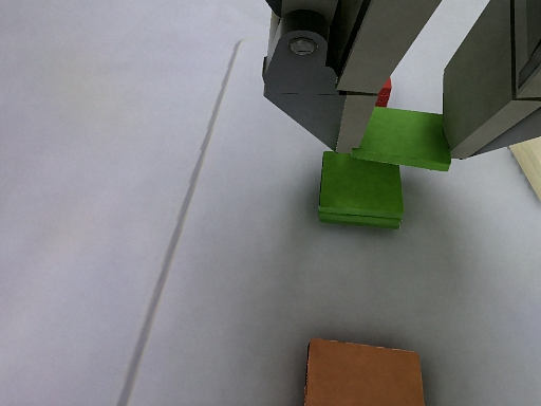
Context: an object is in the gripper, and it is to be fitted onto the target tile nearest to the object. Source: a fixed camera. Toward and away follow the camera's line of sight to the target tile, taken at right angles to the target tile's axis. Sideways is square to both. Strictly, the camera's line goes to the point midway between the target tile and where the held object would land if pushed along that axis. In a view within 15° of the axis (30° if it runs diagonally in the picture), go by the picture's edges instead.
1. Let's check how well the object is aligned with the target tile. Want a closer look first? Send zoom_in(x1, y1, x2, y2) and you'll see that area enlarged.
zoom_in(261, 30, 541, 310)
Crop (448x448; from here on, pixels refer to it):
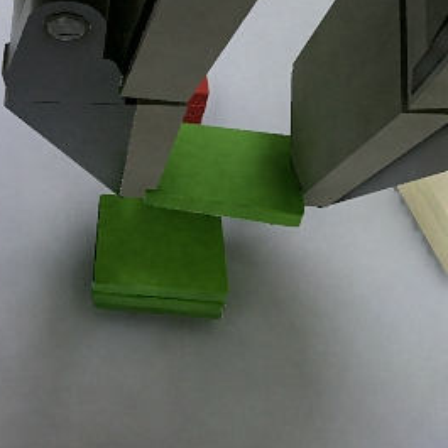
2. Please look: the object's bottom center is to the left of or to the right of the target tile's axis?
Right
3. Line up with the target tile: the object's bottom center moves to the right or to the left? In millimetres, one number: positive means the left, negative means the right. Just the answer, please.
8.8
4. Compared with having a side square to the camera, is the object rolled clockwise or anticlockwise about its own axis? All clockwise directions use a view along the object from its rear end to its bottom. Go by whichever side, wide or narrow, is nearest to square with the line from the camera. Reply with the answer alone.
Anticlockwise
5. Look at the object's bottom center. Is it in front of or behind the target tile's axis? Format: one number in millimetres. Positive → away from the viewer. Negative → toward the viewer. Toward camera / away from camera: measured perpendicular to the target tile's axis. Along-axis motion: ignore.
5.0
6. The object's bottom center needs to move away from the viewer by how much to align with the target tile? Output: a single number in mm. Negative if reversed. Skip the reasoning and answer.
-5.0
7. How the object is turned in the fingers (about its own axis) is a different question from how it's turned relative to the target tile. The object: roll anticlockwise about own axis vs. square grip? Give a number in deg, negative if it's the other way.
-10
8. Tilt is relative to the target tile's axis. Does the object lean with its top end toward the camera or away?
away
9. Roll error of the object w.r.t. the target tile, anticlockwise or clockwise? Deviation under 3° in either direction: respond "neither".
Clockwise
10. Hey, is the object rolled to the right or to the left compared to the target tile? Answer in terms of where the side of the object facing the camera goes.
Left
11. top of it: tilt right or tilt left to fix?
right
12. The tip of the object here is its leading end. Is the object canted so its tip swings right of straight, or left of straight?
Right
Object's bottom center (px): x=223, y=176
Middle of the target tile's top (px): x=159, y=238
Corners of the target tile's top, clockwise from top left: x=99, y=192, x=220, y=199, x=231, y=294, x=91, y=282
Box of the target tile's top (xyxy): [91, 192, 231, 294]
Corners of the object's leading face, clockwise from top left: x=163, y=133, x=296, y=149, x=299, y=229, x=142, y=205
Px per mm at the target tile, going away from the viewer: 3.5
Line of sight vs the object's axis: 58°
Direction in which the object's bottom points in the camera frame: [0.04, 0.72, 0.69]
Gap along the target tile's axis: 14.7 mm
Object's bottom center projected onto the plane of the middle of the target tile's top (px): x=207, y=231
